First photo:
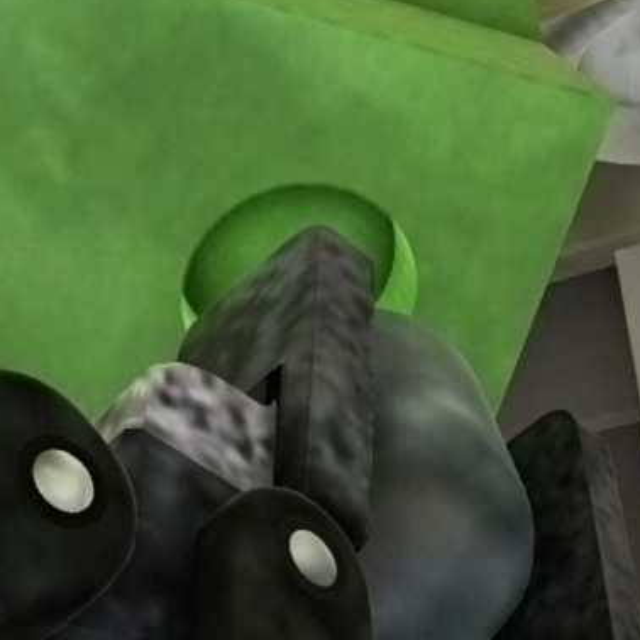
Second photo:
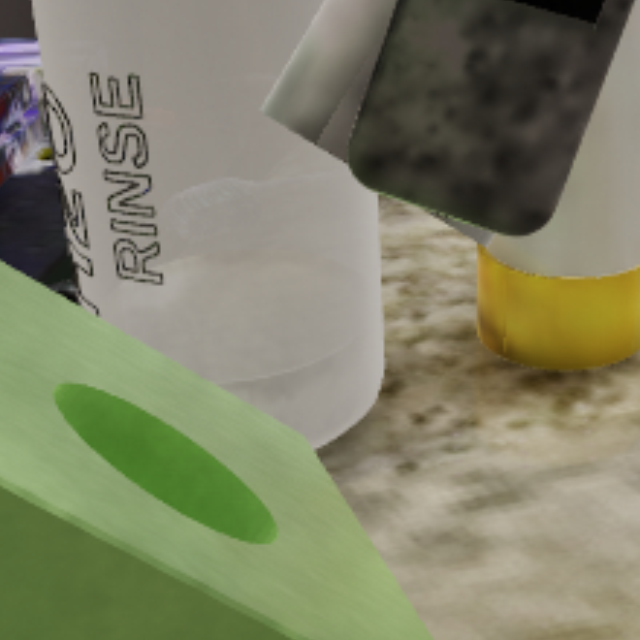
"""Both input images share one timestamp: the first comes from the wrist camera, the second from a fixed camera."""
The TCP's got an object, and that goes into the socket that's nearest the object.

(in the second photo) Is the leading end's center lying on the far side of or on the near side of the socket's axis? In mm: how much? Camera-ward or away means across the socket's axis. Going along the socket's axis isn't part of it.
far side, 3 mm

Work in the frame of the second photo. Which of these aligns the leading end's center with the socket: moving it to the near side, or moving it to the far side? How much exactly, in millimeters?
near side, 3 mm

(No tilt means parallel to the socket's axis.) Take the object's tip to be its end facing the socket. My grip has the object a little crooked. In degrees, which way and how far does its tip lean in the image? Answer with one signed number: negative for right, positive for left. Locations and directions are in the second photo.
-2.8°

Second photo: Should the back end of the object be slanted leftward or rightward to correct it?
It should be slanted rightward.

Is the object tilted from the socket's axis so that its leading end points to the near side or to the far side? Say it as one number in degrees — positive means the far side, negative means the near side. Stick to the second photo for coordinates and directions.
-2.1

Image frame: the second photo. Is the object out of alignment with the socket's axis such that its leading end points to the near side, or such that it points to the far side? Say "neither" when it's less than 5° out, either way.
neither

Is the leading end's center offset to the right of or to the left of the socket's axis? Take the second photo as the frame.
right
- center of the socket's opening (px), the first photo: (301, 293)
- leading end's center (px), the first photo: (344, 436)
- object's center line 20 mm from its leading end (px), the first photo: (370, 557)
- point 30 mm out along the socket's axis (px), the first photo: (339, 404)
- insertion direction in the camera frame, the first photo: [-0.19, -0.32, 0.93]
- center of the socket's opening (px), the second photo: (167, 461)
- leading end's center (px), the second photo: (372, 179)
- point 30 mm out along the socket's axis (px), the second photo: (308, 254)
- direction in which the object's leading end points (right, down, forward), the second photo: [-0.50, 0.83, 0.24]
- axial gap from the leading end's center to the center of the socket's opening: 41 mm
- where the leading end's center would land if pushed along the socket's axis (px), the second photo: (178, 462)
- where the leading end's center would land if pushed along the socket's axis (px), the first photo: (290, 276)
